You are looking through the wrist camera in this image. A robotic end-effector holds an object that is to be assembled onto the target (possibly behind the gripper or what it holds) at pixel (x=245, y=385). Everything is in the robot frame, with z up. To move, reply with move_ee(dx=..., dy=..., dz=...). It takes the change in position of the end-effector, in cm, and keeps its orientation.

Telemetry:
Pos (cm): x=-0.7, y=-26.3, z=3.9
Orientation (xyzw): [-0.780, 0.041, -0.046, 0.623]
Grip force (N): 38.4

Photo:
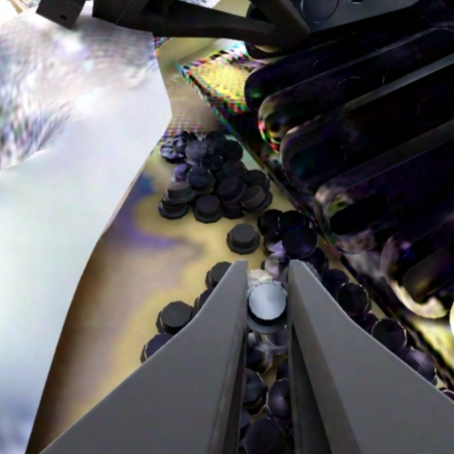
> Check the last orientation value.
[-0.780, 0.041, -0.046, 0.623]
